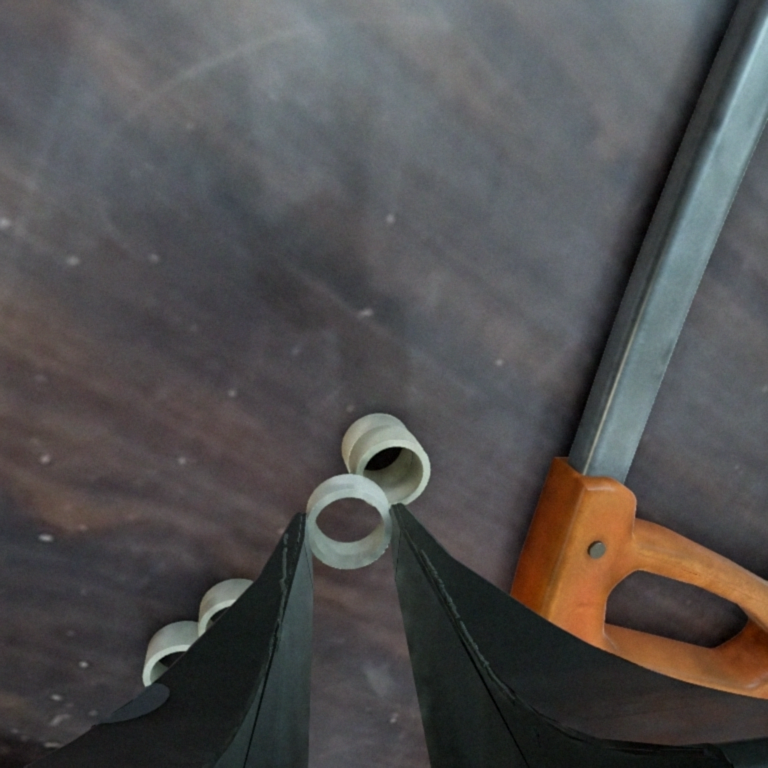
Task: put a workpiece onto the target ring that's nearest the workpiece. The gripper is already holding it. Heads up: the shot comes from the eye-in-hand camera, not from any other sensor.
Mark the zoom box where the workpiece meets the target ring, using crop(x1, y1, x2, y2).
crop(210, 360, 500, 650)
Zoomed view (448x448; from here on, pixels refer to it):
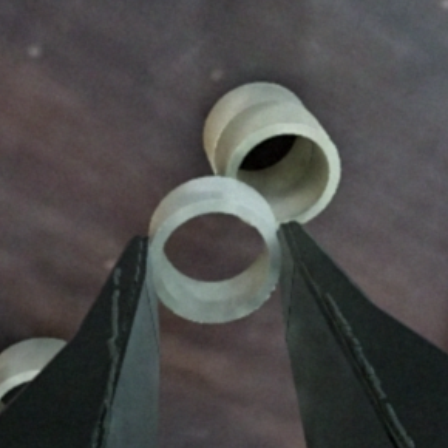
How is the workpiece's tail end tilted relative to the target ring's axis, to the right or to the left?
Left
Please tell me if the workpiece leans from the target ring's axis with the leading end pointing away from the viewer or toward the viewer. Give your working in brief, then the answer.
Leading end at [212, 235]
10 mm back along its center line: [215, 264]
If it were straight, that would be at [224, 269]
The difference has a component of 7.7 px toward the viewer
At about 5.4 px/mm, that's 7.7 / 5.4 = 1.4 mm
Its tail end leans asin(1.4 / 10) = 8° that way, so its leading end points away from the viewer
Answer: Away
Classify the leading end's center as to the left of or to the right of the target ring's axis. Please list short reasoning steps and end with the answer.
Leading end at [212, 235], target ring at [283, 177]
Gap along the axis ≈ 7.3 mm
Pushed straight on, it lands at [205, 213]
Its miss has a component of 85.4 px to the left
Scale that way ≈ 5.75 px/mm
Offset = 85.4 / 5.75 = 14.9 mm
Answer: Left
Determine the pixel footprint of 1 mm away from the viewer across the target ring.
4.9
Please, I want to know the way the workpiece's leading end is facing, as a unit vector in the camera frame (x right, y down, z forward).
[-0.10, -0.23, 0.97]
